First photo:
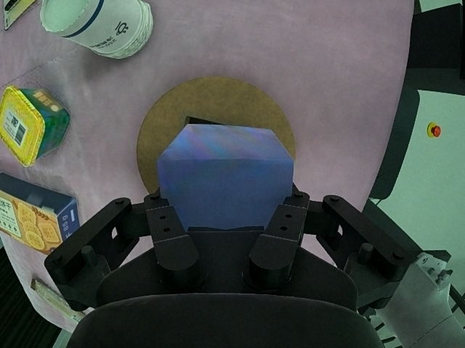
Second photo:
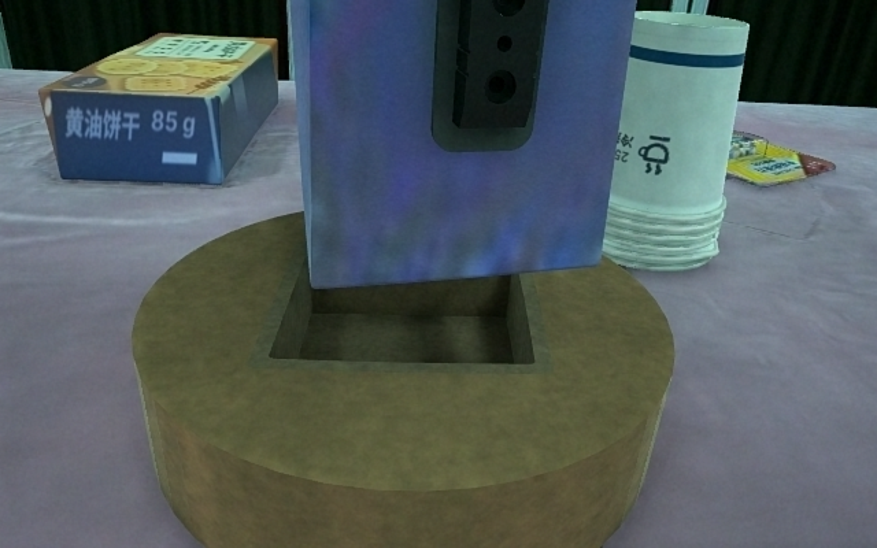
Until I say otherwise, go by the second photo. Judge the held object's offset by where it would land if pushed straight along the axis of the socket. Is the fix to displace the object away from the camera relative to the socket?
Yes
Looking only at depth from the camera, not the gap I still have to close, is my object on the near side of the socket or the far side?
It's on the near side.
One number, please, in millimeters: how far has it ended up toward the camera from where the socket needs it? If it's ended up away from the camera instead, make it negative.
+12.5 mm
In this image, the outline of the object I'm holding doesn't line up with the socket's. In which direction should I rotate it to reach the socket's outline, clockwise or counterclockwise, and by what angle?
Clockwise, 11°.
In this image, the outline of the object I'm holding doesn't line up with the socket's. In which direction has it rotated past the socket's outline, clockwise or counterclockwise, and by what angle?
Counterclockwise, 11°.
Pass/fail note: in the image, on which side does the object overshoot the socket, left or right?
Right
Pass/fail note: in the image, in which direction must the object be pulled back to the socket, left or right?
Left
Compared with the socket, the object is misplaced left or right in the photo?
Right
